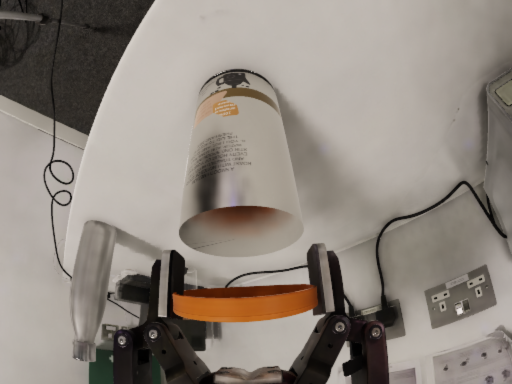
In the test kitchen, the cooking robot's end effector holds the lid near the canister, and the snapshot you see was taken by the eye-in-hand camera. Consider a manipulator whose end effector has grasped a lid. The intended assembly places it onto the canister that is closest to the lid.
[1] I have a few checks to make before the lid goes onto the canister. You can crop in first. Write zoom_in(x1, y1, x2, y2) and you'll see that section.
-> zoom_in(130, 130, 350, 350)
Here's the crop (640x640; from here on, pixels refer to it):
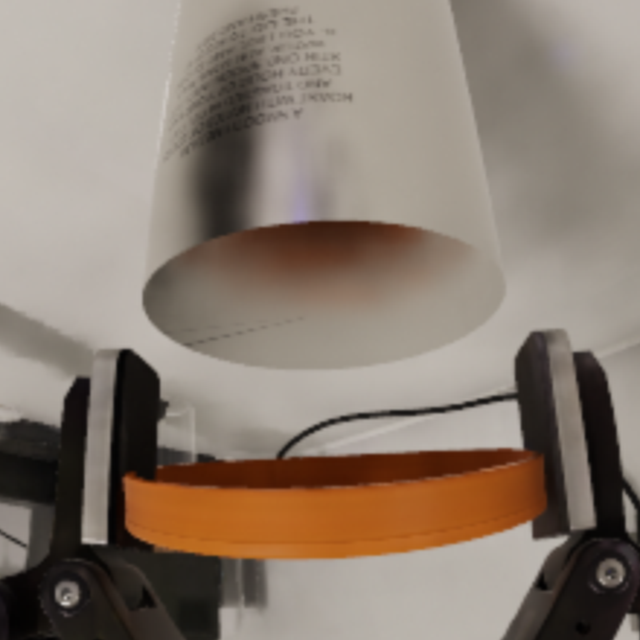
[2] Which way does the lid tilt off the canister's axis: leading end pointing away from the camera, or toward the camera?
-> Toward
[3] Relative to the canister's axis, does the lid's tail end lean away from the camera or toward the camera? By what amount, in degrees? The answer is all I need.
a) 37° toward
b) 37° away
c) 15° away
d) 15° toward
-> c
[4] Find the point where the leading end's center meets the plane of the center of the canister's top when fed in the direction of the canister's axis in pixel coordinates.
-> [325, 314]
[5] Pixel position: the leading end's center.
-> [333, 467]
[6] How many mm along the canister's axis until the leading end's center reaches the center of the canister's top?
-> 31.1 mm
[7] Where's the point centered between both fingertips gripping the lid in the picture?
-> [327, 313]
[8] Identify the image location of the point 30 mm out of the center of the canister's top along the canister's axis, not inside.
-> [332, 460]
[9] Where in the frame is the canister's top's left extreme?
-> [146, 317]
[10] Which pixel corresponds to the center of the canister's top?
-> [324, 312]
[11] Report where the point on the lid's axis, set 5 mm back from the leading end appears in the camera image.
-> [335, 493]
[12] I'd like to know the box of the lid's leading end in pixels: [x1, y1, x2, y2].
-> [123, 448, 542, 489]
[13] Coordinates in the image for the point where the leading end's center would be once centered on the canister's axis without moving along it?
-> [332, 466]
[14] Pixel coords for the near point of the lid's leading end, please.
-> [335, 488]
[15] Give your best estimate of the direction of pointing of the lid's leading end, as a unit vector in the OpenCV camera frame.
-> [-0.06, -0.94, 0.32]
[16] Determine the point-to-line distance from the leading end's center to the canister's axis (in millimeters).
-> 0.7 mm
